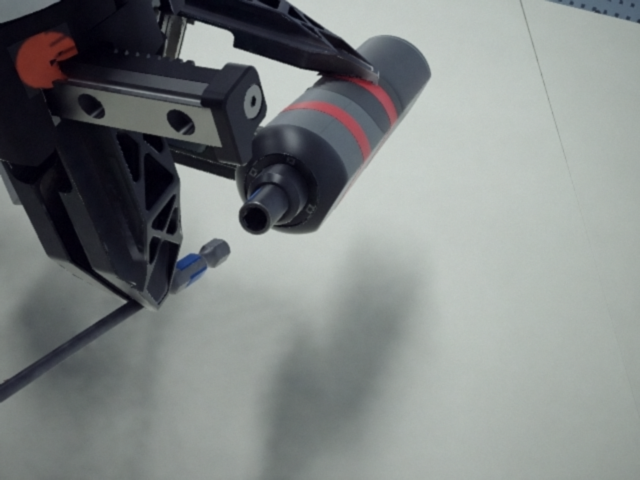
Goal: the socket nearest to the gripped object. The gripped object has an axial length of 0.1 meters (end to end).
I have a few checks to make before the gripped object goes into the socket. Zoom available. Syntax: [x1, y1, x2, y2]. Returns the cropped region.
[150, 160, 300, 310]
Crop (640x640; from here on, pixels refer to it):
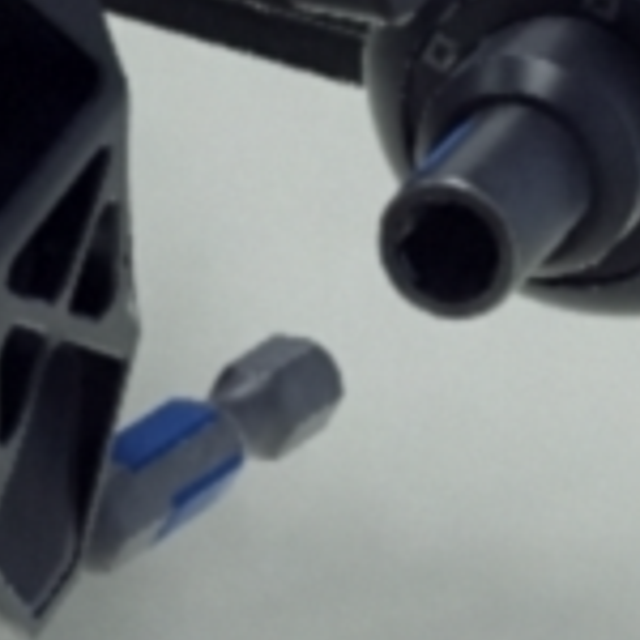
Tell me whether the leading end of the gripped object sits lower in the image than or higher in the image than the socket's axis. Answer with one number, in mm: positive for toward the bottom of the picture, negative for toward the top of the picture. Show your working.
Leading end at x=308, y=375, socket at x=447, y=251
Gap along the axis ≈ 7.5 mm
Pushed straight in, it lands at x=348, y=333
Its miss has a component of 93.0 px toward the bottom of the picture
Scale that way ≈ 13.82 px/mm
Offset = 93.0 / 13.82 = 6.7 mm
=> 6.7
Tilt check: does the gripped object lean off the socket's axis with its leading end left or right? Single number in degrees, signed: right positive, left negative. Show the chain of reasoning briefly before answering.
Leading end at x=308, y=375
20 mm back along its center line: x=132, y=491
If it were straight, that would be at x=195, y=494
The difference has a component of 66.8 px left
At about 14.95 px/mm, that's 66.8 / 14.95 = 4.5 mm
Its back end leans asin(4.5 / 20) = 13° that way, so its leading end points right
=> 13
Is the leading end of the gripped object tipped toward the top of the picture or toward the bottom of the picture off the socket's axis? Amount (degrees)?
up, 2°
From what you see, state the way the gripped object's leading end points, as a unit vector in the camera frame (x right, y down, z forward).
[0.48, -0.36, 0.80]
